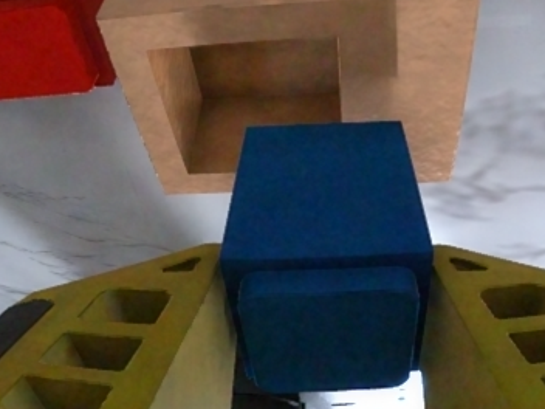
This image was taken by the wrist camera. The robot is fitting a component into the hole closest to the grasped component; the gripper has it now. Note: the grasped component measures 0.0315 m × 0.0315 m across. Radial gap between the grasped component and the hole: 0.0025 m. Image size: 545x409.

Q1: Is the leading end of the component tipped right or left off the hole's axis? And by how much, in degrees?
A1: Right, 1°
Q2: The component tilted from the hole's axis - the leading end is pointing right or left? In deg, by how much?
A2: Right, 1°
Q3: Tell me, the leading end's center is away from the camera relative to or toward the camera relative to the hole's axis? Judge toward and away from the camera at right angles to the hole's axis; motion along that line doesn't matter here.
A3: Away
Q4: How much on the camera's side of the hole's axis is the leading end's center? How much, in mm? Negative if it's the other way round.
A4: -14.1
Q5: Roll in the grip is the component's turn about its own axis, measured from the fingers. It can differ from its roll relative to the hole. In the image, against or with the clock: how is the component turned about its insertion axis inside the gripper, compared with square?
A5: against the clock
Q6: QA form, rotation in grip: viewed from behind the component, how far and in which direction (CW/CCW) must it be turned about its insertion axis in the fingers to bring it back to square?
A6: 2° CW
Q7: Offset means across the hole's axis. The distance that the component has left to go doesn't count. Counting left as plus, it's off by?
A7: -15.9 mm
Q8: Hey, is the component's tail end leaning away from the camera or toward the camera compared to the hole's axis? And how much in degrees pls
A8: Toward, 15°
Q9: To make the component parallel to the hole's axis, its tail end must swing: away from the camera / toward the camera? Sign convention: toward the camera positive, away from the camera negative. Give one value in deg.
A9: -15
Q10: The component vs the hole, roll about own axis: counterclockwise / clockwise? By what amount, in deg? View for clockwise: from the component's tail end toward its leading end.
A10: Clockwise, 1°
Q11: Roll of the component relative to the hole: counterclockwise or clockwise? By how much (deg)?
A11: Clockwise, 1°
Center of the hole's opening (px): (253, 113)
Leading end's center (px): (326, 186)
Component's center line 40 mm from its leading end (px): (330, 333)
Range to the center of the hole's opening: 11.3 cm
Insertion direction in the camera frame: [-0.02, -0.71, 0.71]
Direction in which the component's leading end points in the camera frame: [-0.01, -0.50, 0.86]
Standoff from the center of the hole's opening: 7.1 mm
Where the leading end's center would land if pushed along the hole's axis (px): (325, 161)
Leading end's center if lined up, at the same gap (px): (250, 138)
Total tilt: 15°
